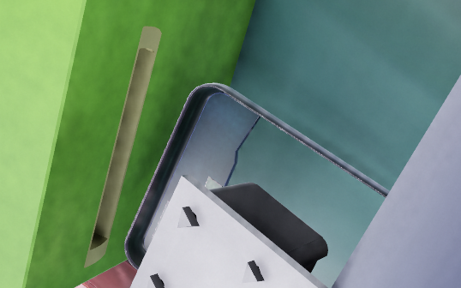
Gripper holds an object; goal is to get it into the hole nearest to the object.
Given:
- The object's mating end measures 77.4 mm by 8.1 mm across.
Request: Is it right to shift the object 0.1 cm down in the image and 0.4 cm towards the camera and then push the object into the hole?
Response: No. That move goes the wrong way. Tilt the object's tail end 8° up in the image and 2° towards the camera, pivoting on its leading end. Move the object 0.1 cm down in the image and 0.4 cm away from the camera. Then push it straight in.
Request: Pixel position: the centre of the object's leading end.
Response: (161, 168)
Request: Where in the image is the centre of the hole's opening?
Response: (121, 152)
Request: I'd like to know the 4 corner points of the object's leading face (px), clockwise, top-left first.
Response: (191, 84), (205, 82), (135, 241), (120, 248)
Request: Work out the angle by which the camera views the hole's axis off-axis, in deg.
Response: 60°
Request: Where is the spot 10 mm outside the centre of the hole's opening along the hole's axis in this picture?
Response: (146, 164)
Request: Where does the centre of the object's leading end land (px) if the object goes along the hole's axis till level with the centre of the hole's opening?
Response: (117, 148)
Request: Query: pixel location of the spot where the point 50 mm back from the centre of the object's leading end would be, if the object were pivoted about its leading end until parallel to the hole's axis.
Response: (291, 227)
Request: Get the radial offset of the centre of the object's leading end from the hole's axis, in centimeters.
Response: 0.4 cm
